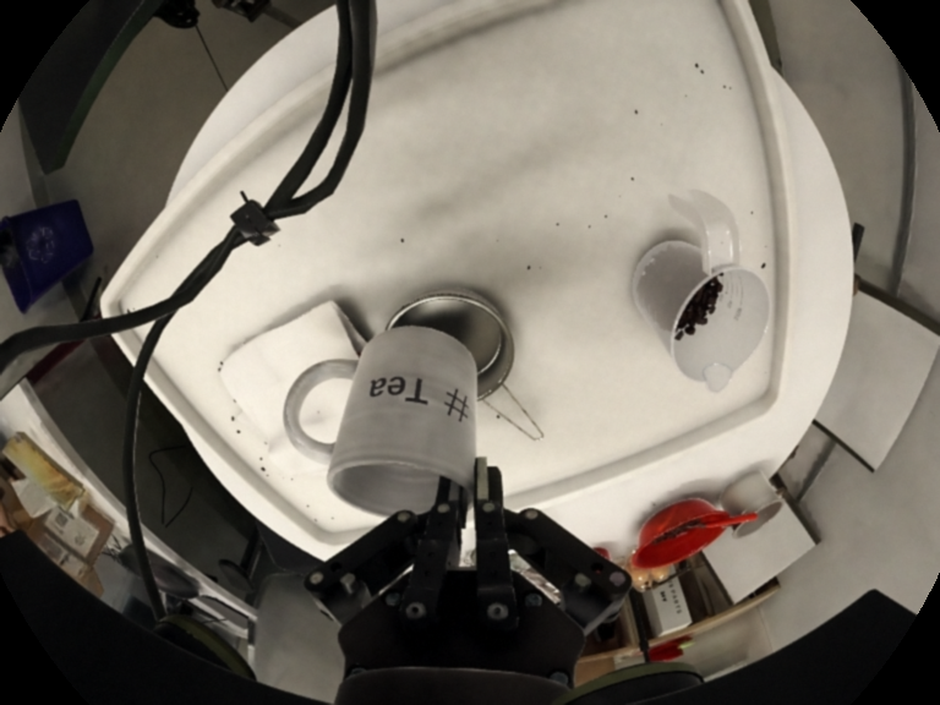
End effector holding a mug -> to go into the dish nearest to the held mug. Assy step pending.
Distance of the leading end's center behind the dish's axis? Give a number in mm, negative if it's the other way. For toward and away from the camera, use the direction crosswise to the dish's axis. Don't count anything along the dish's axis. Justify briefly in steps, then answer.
Leading end at (417, 369), dish at (447, 356)
Gap along the axis ≈ 16.2 mm
Pushed straight in, it lands at (420, 357)
Its miss has a component of 4.6 px away from the viewer
Scale that way ≈ 1.14 px/mm
Offset = 4.6 / 1.14 = 4.0 mm
So: 4.0

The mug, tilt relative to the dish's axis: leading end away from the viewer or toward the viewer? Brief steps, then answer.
Leading end at (417, 369)
50 mm back along its center line: (409, 429)
If it were straight, that would be at (408, 418)
The difference has a component of 12.1 px away from the viewer
At about 1.19 px/mm, that's 12.1 / 1.19 = 10.2 mm
Its rear end leans asin(10.2 / 50) = 12° that way, so its leading end points toward the viewer
So: toward

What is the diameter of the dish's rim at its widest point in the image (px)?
122 px

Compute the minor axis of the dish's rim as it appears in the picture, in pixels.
103 px

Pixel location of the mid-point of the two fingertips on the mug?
(471, 471)

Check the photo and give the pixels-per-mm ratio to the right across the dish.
1.4

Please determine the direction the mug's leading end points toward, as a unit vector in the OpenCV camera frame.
[0.01, -0.69, 0.72]

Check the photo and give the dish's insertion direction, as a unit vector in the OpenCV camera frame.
[-0.01, -0.53, 0.85]
